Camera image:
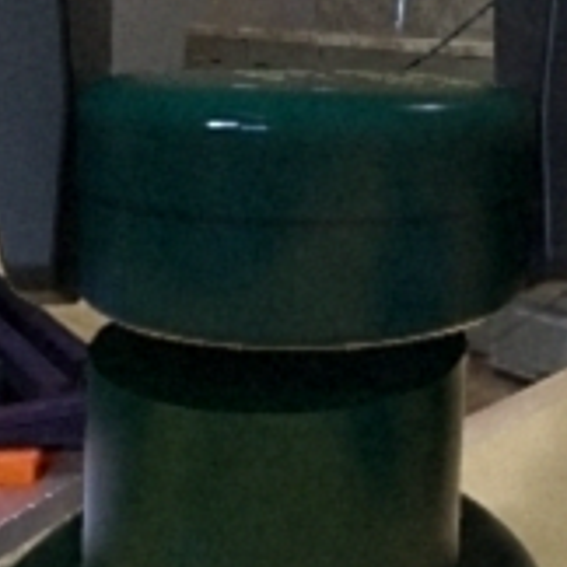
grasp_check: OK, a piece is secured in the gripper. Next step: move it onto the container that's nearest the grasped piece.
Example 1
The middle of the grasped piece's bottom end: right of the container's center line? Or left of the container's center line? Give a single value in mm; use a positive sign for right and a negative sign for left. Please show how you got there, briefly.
Leading end at (310, 276), container at (285, 334)
Gap along the axis ≈ 3.3 mm
Pushed straight on, it lands at (308, 310)
Its miss has a component of 22.3 px right
Scale that way ≈ 11.49 px/mm
Offset = 22.3 / 11.49 = 1.9 mm
Final answer: 1.9
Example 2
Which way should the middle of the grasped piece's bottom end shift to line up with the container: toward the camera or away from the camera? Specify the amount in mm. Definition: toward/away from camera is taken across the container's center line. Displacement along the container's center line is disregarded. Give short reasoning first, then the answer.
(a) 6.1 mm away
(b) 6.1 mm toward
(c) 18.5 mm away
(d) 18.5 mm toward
Leading end at (310, 276), container at (285, 334)
Gap along the axis ≈ 3.3 mm
Pushed straight on, it lands at (308, 310)
Its miss has a component of 23.4 px away from the camera
Scale that way ≈ 3.81 px/mm
Offset = 23.4 / 3.81 = 6.1 mm
Final answer: b
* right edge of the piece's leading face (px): (520, 274)
